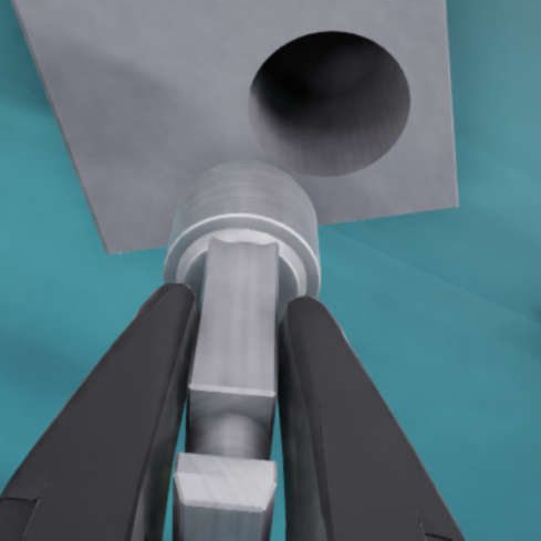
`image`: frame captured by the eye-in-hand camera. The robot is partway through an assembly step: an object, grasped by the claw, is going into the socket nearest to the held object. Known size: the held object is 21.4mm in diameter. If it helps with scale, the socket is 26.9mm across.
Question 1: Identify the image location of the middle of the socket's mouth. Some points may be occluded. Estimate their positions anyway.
(327, 108)

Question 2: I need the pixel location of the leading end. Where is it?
(246, 215)

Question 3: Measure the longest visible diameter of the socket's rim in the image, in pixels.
164

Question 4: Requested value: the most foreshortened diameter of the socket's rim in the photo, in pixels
144

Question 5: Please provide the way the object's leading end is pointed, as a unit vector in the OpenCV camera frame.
[0.08, -0.50, 0.86]

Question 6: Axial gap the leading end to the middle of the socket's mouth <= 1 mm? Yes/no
no

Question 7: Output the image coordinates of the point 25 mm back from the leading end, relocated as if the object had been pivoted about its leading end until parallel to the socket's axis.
(238, 328)

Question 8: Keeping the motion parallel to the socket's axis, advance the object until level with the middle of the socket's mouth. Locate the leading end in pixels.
(250, 155)

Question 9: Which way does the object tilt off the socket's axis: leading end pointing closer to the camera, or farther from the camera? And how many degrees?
2 degrees farther

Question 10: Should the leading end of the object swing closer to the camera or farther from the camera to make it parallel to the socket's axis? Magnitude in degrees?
2 degrees closer

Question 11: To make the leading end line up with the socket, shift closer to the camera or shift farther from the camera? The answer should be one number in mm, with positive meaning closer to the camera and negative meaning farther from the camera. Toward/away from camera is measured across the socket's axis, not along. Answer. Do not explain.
8.8

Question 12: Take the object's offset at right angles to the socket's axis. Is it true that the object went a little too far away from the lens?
Yes

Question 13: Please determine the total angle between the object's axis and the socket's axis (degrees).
2
